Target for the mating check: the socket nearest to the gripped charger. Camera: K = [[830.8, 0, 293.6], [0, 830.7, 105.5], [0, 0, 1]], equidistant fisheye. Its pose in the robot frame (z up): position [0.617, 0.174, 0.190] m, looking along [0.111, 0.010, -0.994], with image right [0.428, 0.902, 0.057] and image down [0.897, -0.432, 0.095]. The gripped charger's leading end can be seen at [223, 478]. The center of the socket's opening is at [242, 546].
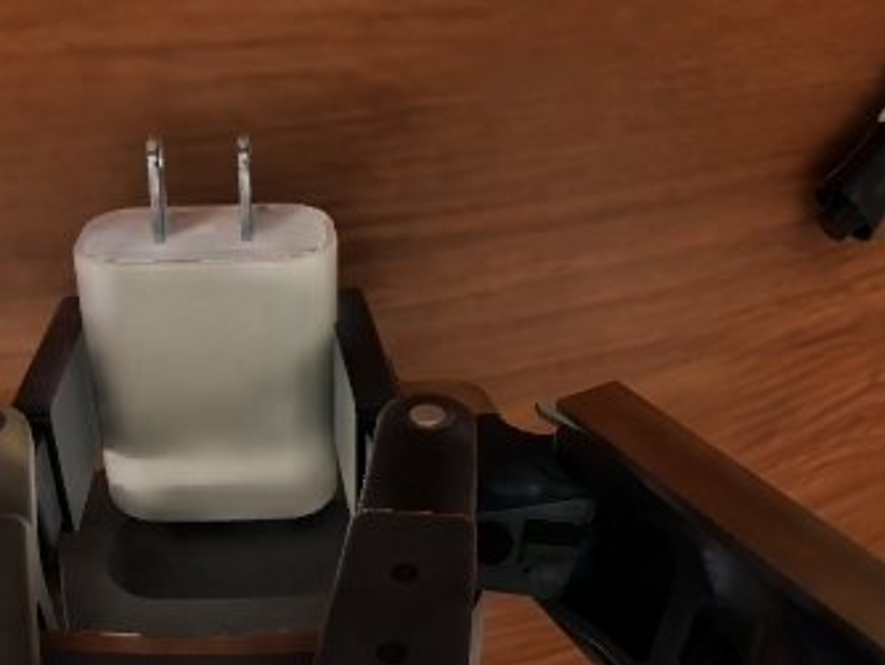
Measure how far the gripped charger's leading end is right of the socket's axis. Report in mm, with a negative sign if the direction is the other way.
-2.0
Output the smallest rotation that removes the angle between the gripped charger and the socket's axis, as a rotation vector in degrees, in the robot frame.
[-3, -8, 1]
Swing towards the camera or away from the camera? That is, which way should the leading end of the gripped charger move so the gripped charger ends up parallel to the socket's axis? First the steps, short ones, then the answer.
If it were straight, the gripped charger would be seen about 59° from end-on
It's seen about 51° from end-on
Its rear end leans 59 - 51 = 8° towards the camera, so its leading end points away from the camera
Answer: Towards
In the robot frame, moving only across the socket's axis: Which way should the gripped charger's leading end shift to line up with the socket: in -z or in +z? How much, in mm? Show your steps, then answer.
Move right ≈ 2.0 mm, along [0.38, 0.92, -0.06]
Move away from the camera ≈ -16.2 mm, along [-0.02, -0.06, -1.00]
z: 2.0 × -0.06 + -16.2 × -1.0 = 16.1 mm
Answer: +z, 16.1 mm
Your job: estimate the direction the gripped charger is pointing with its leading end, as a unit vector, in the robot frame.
[0.91, -0.40, -0.15]
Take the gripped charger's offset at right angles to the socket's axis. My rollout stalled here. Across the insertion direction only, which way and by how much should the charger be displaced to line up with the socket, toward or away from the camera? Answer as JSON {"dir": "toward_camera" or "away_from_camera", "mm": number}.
{"dir": "toward_camera", "mm": 16.2}
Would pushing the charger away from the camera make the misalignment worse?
Yes
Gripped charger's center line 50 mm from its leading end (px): [203, 212]
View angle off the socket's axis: 54°
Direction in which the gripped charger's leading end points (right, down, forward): [0.02, 0.97, 0.24]
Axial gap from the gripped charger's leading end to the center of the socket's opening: 3.6 mm
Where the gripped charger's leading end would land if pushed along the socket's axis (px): [225, 494]
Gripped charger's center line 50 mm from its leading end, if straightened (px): [200, 199]
